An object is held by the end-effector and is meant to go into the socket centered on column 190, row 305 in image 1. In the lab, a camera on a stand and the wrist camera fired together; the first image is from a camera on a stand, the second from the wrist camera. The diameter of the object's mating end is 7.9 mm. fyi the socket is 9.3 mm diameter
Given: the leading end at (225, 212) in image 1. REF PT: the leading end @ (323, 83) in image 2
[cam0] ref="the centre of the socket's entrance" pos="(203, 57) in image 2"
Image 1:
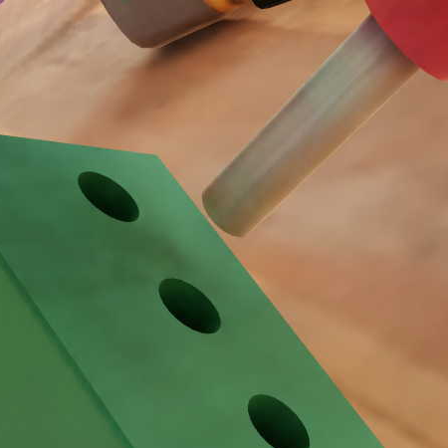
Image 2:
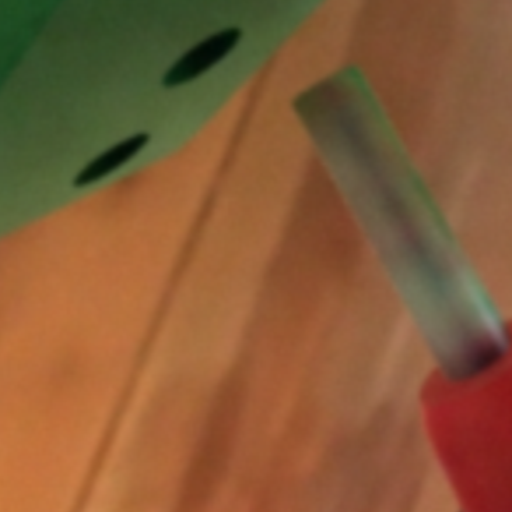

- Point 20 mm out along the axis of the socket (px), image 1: (289, 187)
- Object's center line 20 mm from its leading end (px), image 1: (334, 102)
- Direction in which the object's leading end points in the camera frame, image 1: [-0.62, 0.49, 0.61]
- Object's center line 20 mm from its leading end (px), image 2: (423, 258)
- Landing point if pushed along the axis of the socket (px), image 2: (264, 10)
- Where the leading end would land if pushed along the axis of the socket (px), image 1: (182, 266)
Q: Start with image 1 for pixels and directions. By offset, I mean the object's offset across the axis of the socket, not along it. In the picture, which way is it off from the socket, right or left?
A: left
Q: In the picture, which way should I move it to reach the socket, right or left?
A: right
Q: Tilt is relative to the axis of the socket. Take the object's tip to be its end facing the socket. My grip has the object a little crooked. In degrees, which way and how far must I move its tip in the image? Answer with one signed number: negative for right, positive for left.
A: -5°
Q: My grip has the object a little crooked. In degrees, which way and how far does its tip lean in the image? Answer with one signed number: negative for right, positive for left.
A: 5°
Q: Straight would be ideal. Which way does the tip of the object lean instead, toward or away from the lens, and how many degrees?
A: Away from the lens, 8°
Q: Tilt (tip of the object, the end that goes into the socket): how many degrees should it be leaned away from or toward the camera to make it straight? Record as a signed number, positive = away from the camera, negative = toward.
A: -8°
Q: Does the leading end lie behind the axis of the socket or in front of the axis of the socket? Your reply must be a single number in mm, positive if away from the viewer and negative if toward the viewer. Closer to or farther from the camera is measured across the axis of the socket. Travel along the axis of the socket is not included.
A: 6.7
